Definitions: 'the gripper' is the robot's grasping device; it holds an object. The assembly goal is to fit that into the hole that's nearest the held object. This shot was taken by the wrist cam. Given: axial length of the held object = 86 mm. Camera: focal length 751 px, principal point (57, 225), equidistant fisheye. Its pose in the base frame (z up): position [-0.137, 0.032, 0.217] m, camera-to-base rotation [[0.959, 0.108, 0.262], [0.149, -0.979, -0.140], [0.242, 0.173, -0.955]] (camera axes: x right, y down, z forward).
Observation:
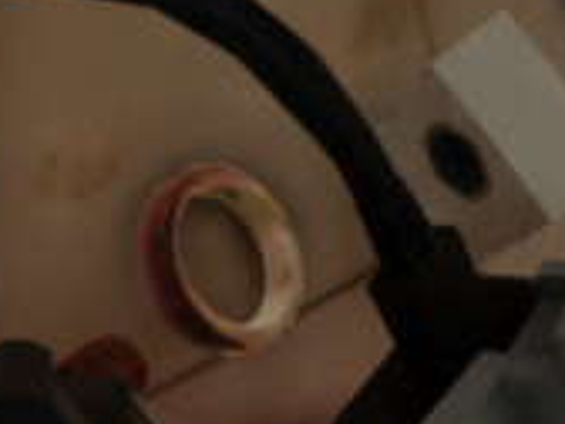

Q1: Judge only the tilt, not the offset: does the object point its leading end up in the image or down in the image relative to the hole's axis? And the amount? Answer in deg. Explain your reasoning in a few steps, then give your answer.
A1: Leading end at (140, 350)
10 mm back along its center line: (106, 375)
If it were straight, that would be at (106, 374)
The difference has a component of 0.7 px down in the image
At about 4.18 px/mm, that's 0.7 / 4.18 = 0.2 mm
Its back end leans asin(0.2 / 10) = 1° that way, so its leading end points up in the image
So: Up, 1°

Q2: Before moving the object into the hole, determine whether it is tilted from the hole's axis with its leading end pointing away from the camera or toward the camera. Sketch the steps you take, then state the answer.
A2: If it were straight, the object would be seen about 84° from end-on
It's seen about 93° from end-on
Its back end leans 93 - 84 = 9° away from the camera, so its leading end points toward the camera
So: Toward

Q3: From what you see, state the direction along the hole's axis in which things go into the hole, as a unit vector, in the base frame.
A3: [0.77, 0.64, 0.00]

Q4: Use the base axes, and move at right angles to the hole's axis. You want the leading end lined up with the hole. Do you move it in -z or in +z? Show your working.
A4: Move down in the image ≈ 9.9 mm, along [0.56, -0.67, 0.49]
Move away from the camera ≈ 0.1 mm, along [0.31, -0.37, -0.87]
z: 9.9 × 0.49 + 0.1 × -0.87 = 4.8 mm
So: +z

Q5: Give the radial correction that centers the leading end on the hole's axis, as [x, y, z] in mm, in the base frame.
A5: [5.6, -6.7, 4.8]

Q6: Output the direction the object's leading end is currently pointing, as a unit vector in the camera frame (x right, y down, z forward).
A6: [0.81, -0.59, -0.04]

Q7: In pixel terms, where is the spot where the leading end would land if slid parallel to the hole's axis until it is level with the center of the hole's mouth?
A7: (434, 133)

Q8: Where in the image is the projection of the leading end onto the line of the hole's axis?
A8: (164, 385)
